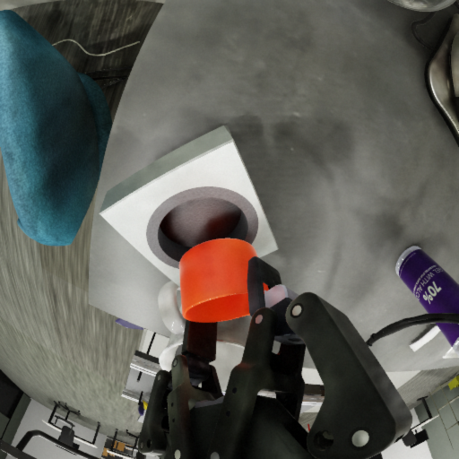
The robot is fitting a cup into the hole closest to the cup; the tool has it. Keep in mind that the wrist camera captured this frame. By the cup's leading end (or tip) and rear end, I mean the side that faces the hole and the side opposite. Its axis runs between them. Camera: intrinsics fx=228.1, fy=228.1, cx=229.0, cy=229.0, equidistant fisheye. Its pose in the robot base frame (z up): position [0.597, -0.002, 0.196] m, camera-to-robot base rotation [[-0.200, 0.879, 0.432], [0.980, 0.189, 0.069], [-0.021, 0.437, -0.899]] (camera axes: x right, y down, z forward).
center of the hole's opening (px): (203, 235)
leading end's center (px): (217, 258)
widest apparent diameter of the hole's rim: 91 px
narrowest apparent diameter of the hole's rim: 66 px
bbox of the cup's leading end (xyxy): [179, 236, 254, 275]
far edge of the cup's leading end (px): (220, 274)
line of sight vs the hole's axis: 44.5°
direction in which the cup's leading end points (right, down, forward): [-0.20, -0.79, 0.58]
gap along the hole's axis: 5.4 mm
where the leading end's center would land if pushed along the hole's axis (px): (216, 252)
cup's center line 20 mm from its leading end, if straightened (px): (223, 283)
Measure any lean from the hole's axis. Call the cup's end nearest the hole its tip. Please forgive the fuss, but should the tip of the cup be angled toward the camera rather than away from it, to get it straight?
No
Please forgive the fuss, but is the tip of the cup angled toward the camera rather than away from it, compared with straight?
Yes
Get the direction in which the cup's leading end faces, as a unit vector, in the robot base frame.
[-0.41, -0.31, -0.86]
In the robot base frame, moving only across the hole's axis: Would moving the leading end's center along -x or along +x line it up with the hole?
-x
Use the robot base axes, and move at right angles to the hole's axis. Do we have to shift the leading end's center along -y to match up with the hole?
yes
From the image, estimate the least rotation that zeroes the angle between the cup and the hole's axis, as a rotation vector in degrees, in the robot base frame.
[2, -10, 3]
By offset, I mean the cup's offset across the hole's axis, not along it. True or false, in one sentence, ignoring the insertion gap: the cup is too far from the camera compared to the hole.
True, it is too far from the camera.
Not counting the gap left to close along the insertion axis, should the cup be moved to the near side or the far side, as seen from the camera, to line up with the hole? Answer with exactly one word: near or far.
near
